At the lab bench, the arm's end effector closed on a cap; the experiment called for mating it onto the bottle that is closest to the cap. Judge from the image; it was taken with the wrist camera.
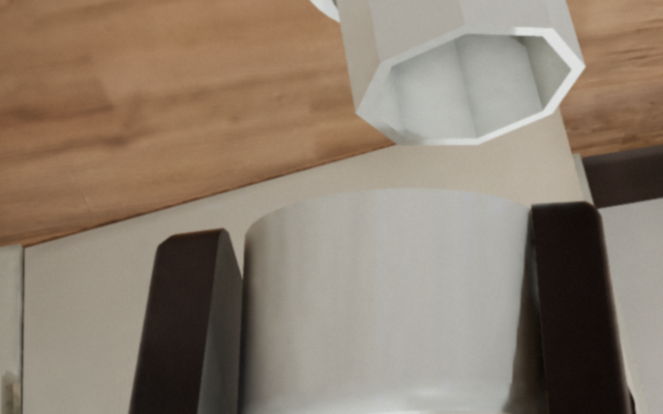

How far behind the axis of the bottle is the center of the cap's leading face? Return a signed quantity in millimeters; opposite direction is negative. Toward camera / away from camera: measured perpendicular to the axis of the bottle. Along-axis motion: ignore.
1.8
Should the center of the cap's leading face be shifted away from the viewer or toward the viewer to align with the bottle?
toward
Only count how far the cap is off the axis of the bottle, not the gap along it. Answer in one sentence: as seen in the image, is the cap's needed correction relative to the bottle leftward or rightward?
Its needed correction is rightward.
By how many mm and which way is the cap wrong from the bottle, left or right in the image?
10.4 mm left
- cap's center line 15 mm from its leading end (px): (400, 392)
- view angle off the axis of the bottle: 59°
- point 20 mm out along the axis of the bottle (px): (511, 264)
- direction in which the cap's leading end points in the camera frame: [-0.06, -0.89, 0.45]
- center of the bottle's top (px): (472, 90)
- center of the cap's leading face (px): (398, 238)
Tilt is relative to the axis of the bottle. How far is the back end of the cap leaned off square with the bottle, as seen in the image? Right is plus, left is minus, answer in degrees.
-9°
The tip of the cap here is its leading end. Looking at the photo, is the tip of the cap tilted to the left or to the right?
To the right.
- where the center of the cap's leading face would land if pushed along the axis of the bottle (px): (378, 118)
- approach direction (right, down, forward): [-0.21, -0.81, 0.54]
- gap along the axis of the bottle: 14.0 mm
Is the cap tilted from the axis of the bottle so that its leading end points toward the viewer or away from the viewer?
toward
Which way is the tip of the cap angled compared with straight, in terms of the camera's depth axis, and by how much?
Toward the camera, 7°
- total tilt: 11°
